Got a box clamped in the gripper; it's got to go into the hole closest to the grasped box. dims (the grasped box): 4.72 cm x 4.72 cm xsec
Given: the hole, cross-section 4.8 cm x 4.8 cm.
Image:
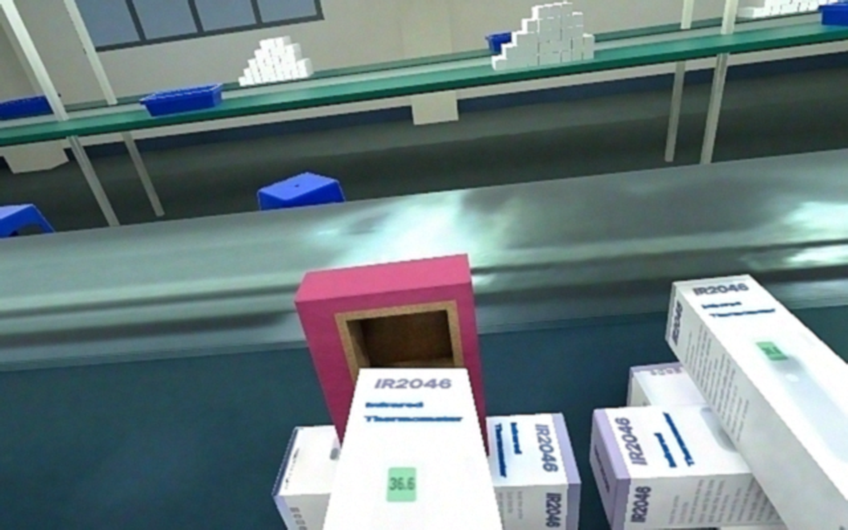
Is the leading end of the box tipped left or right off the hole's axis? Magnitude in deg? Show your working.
Leading end at (413, 414)
50 mm back along its center line: (412, 493)
If it were straight, that would be at (409, 517)
The difference has a component of 1.6 px right
At about 2.76 px/mm, that's 1.6 / 2.76 = 0.6 mm
Its tail end leans asin(0.6 / 50) = 1° that way, so its leading end points left
Answer: 1° left
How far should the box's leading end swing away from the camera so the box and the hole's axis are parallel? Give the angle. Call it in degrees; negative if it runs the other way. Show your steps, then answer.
If it were straight, the box would be seen about 47° from end-on
It's seen about 33° from end-on
Its tail end leans 47 - 33 = 14° closer to the camera, so its leading end points farther from the camera
Answer: -14
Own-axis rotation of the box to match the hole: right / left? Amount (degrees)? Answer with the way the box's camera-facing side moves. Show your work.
Across its leading end, its midline runs from (361, 414) to (464, 414)
Matched to the hole, that would run from (362, 421) to (464, 407)
So it's rolled about 8° right
Answer: 8° left
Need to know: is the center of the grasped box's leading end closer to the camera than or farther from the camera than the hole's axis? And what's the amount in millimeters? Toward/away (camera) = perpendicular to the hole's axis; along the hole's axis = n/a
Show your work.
Leading end at (413, 414), hole at (403, 354)
Gap along the axis ≈ 25.4 mm
Pushed straight in, it lands at (414, 375)
Its miss has a component of 20.8 px farther from the camera
Scale that way ≈ 1.54 px/mm
Offset = 20.8 / 1.54 = 13.5 mm
Answer: 13.5 mm farther
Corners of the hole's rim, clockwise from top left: (345, 320), (446, 309), (457, 386), (365, 395)
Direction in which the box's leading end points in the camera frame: [-0.02, -0.26, 0.96]
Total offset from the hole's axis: 14.6 mm
